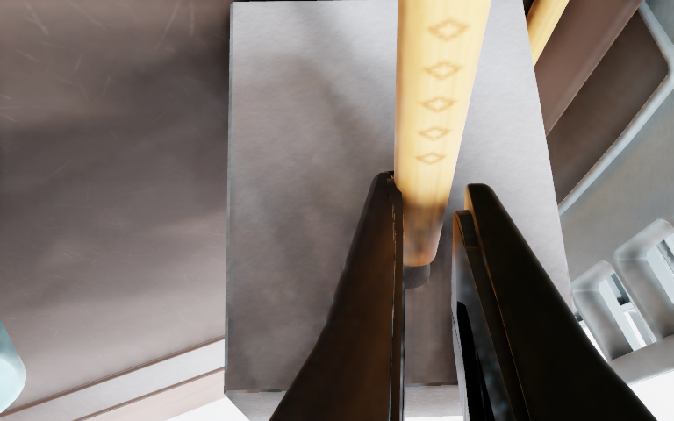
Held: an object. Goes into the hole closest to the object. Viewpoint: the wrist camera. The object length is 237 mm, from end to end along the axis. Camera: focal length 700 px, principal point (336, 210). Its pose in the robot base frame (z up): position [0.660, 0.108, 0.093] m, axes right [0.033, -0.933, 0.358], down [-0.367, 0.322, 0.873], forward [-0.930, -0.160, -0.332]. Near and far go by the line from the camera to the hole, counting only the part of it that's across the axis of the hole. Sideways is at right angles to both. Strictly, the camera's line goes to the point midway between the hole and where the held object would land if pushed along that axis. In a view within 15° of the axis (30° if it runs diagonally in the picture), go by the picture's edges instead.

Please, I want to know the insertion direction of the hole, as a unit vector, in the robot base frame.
[-1.00, 0.00, 0.00]

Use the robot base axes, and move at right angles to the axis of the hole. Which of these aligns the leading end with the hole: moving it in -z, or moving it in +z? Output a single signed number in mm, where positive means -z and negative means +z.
-1

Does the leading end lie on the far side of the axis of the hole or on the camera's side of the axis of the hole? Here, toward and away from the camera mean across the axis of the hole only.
Far side

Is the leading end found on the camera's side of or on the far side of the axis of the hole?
Far side

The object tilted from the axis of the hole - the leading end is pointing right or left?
Right

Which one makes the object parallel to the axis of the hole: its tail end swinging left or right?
Right

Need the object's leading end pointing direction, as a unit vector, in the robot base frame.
[-1.00, -0.08, 0.05]

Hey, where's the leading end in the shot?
(414, 248)

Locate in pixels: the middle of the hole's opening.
(406, 265)

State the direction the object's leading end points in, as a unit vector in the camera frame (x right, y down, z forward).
[0.06, 0.39, 0.92]

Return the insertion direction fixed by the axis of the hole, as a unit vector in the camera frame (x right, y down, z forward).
[-0.03, 0.37, 0.93]

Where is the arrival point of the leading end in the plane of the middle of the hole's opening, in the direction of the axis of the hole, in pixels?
(412, 253)
